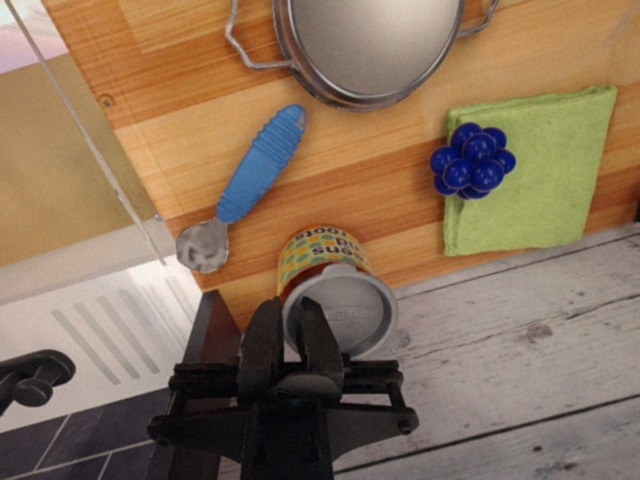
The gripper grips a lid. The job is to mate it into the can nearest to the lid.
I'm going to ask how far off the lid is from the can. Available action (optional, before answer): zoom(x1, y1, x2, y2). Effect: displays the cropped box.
zoom(250, 180, 450, 380)
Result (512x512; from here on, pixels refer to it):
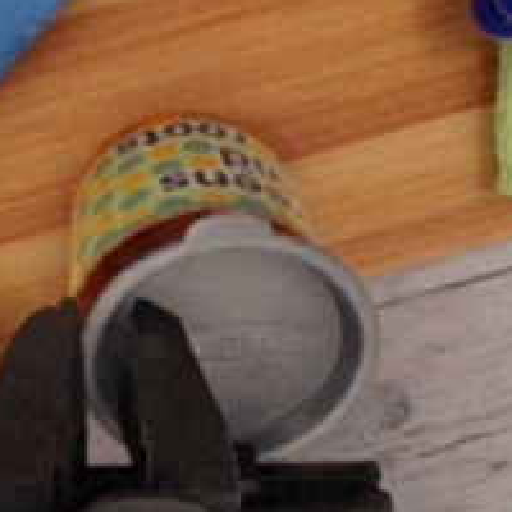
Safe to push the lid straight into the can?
Not yet. Shift the lid 3.5 mm left. Then push it straight in.
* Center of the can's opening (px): [206, 324]
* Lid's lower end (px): [226, 342]
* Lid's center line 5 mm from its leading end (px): [229, 357]
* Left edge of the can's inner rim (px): [77, 351]
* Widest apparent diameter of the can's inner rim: 261 px
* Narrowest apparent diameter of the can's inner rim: 204 px
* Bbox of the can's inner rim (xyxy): [74, 212, 333, 422]
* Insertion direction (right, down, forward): [-0.09, -0.45, 0.89]
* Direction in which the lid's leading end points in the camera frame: [-0.08, -0.45, 0.89]
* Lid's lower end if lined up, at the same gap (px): [211, 350]
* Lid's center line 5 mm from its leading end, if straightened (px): [229, 357]
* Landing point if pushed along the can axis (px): [220, 317]
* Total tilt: 1 deg
